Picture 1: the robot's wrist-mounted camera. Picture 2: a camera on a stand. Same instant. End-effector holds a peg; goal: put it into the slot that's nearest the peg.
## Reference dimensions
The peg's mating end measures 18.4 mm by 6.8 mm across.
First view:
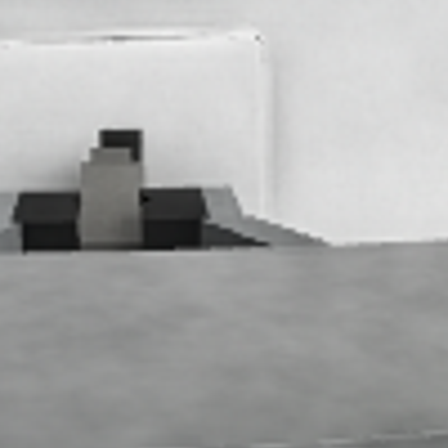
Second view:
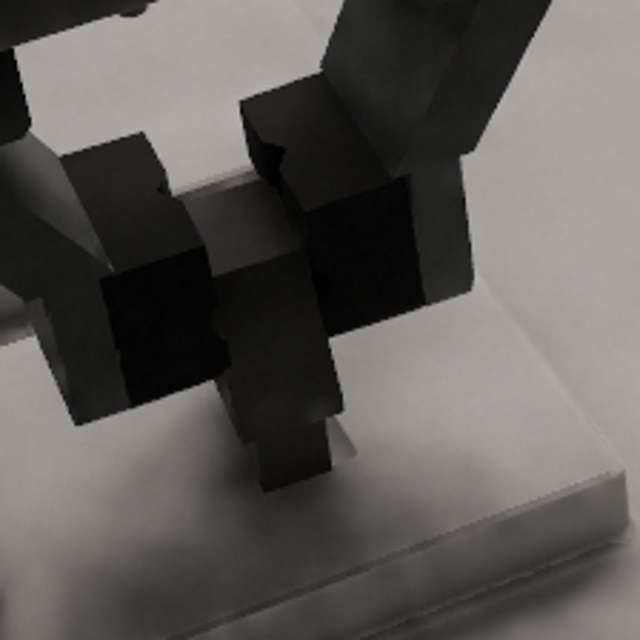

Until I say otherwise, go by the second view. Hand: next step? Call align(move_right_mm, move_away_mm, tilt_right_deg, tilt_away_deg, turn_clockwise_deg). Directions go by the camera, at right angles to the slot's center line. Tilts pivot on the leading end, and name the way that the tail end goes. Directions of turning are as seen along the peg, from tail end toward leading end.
align(1.8, 2.2, -2, 10, -3)
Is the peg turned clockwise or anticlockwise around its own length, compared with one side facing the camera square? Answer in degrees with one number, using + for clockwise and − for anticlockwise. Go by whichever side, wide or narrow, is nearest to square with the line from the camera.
-12
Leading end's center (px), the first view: (110, 196)
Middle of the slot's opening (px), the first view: (122, 183)
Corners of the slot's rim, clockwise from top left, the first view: (98, 129), (142, 128), (146, 236), (103, 237)
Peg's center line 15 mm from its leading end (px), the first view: (111, 237)
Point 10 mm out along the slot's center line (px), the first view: (124, 198)
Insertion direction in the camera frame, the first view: [-0.02, -0.18, 0.98]
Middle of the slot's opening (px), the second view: (285, 409)
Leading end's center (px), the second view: (267, 412)
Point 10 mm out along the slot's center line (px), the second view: (269, 329)
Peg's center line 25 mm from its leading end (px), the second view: (237, 231)
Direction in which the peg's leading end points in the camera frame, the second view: [0.06, 0.66, 0.75]
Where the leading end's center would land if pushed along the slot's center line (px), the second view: (270, 427)
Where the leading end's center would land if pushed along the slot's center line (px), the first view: (110, 193)
